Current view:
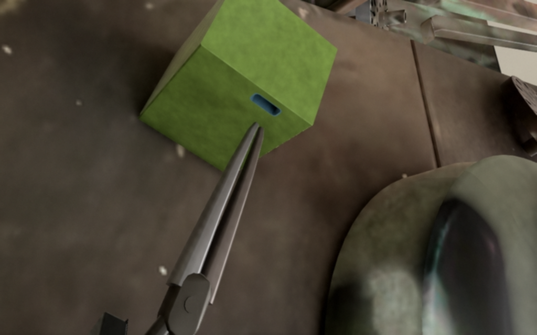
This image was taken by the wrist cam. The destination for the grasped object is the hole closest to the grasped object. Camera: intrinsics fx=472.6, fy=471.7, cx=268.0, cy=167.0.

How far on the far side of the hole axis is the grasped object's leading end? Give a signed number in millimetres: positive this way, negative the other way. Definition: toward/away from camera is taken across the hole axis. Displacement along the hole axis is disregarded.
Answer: 8
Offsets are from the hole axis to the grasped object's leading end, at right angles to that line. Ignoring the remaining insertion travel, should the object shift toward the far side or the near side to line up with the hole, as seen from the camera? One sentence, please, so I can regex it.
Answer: It should shift toward the near side.
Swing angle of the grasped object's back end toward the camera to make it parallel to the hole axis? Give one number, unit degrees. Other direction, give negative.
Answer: 2
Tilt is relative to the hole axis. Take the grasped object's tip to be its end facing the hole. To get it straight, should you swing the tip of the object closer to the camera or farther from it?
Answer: farther
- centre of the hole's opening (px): (265, 104)
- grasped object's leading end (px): (258, 125)
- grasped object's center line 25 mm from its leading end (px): (240, 170)
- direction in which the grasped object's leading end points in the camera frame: [0.30, -0.81, 0.50]
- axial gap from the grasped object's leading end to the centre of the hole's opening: 6 mm
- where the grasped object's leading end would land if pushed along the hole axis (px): (262, 115)
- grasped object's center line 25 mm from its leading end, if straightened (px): (241, 169)
